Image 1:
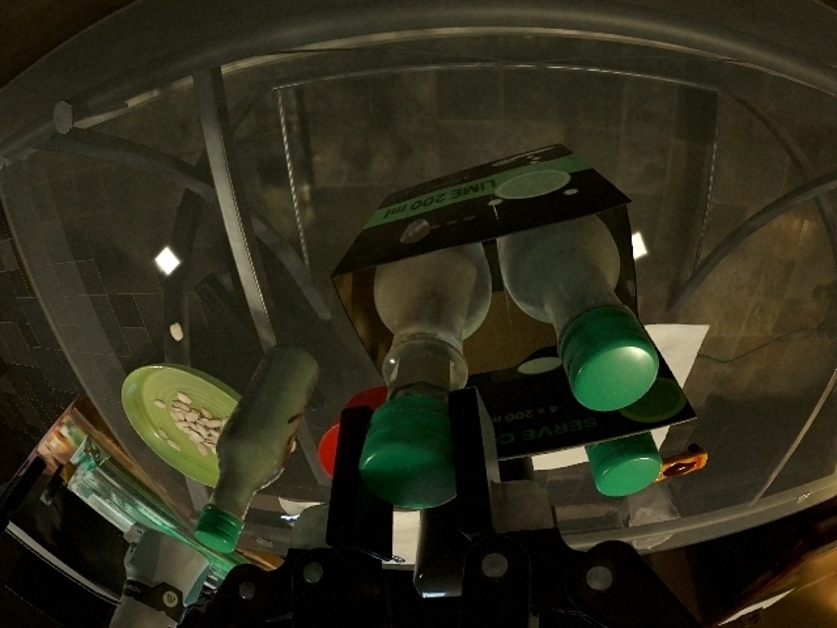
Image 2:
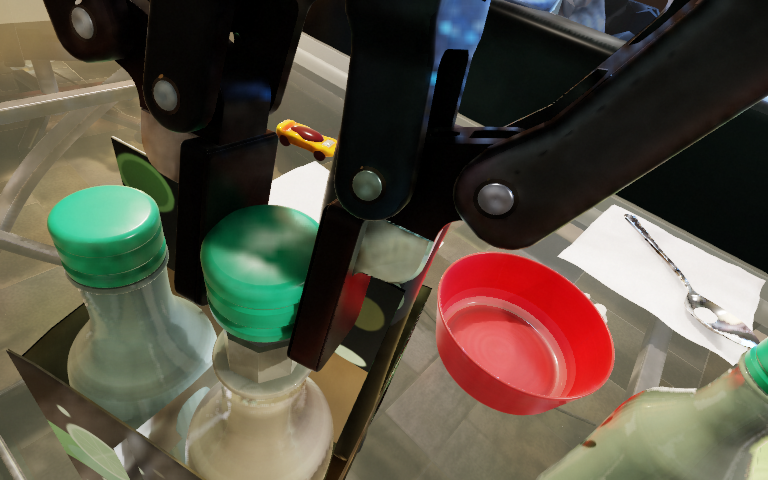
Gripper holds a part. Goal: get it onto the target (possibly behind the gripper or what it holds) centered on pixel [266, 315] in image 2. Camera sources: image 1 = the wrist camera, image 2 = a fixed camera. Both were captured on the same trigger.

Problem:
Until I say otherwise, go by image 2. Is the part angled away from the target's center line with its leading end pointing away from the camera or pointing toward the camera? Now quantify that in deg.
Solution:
Away, 3 degrees

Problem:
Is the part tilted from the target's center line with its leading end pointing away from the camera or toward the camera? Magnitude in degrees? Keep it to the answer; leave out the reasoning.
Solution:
Away, 3 degrees

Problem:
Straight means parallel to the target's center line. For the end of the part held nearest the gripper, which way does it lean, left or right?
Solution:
left

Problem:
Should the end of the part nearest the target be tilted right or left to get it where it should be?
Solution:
left

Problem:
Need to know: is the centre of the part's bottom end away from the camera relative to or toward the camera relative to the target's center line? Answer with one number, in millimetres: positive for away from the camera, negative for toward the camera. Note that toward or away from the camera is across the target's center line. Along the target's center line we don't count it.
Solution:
0
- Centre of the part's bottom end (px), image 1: [418, 431]
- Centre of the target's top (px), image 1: [421, 408]
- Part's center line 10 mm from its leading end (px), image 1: [414, 460]
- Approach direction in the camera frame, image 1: [0.07, -0.53, 0.85]
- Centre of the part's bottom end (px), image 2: [269, 293]
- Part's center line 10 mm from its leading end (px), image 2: [268, 264]
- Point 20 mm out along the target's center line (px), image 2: [268, 256]
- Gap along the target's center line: 8 mm
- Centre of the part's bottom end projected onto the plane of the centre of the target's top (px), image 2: [268, 316]
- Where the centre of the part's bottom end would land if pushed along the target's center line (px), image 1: [420, 408]
